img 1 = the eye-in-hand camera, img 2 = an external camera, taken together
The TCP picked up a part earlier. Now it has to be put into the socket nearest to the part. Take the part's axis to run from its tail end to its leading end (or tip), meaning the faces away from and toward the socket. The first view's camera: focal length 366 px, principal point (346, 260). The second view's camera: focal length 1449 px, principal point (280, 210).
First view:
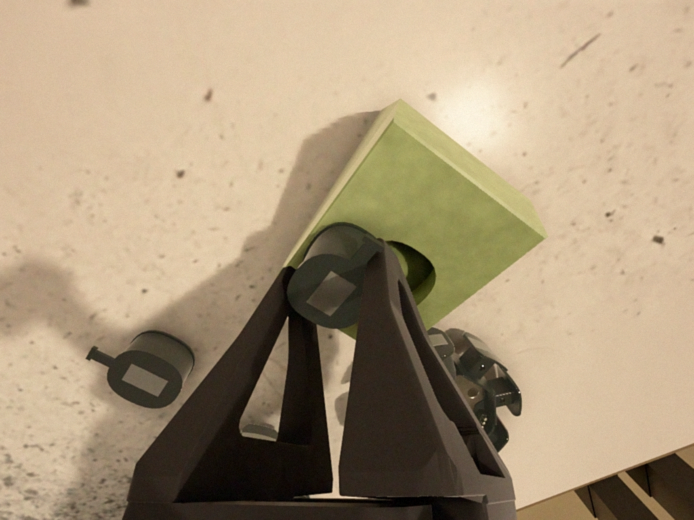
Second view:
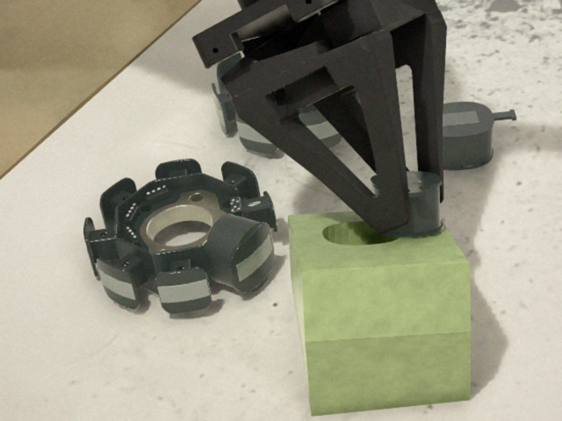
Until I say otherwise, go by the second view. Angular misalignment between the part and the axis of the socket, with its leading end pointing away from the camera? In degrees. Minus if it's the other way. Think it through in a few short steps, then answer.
If it were straight, the part would be seen about 75° from end-on
It's seen about 77° from end-on
Its tail end leans 77 - 75 = 2° away from the camera, so its leading end points toward the camera
Answer: -2
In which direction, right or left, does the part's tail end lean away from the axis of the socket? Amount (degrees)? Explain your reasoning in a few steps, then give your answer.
Leading end at (407, 227)
10 mm back along its center line: (406, 203)
If it were straight, that would be at (406, 203)
The difference has a component of 0.1 px left
At about 2.45 px/mm, that's 0.1 / 2.45 = 0.0 mm
Its tail end leans asin(0.0 / 10) = 0° that way
Answer: 0 degrees
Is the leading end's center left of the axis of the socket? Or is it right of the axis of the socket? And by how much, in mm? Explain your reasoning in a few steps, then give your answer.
Leading end at (407, 227), socket at (361, 232)
Gap along the axis ≈ 0.4 mm
Pushed straight in, it lands at (407, 228)
Its miss has a component of 45.7 px right
Scale that way ≈ 2.44 px/mm
Offset = 45.7 / 2.44 = 18.7 mm
Answer: right, 18.7 mm
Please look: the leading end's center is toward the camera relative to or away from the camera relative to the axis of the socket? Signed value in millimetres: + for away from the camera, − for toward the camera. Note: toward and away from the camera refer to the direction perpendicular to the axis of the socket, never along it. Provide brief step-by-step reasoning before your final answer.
The second view: leading end at (407, 227), socket at (361, 232)
The first view: leading end at (343, 259), socket at (387, 281)
Let g be the gap along the axis, d the offset away from the second view's camera, and s the offset to the right in the second view
s ≈ 18.7 mm
In the second view it looks 1.6 mm out along the axis: 0.96 g + 0.26 d = 1.6
In the first view it looks -17.9 mm across the axis (right is positive): -0.59 d - 0.81 s = -17.9
Solving: g = 0.4 mm, d = 4.7 mm
Answer: 4.7
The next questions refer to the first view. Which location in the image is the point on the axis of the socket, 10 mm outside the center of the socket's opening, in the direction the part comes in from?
(385, 298)
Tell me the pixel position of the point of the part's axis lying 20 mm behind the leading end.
(330, 294)
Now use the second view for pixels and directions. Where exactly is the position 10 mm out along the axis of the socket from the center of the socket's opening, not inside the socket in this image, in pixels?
(361, 209)
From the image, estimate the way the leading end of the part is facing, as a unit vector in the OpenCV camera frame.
[0.05, 0.97, 0.22]
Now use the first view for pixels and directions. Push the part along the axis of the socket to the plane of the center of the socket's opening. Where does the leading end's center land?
(343, 259)
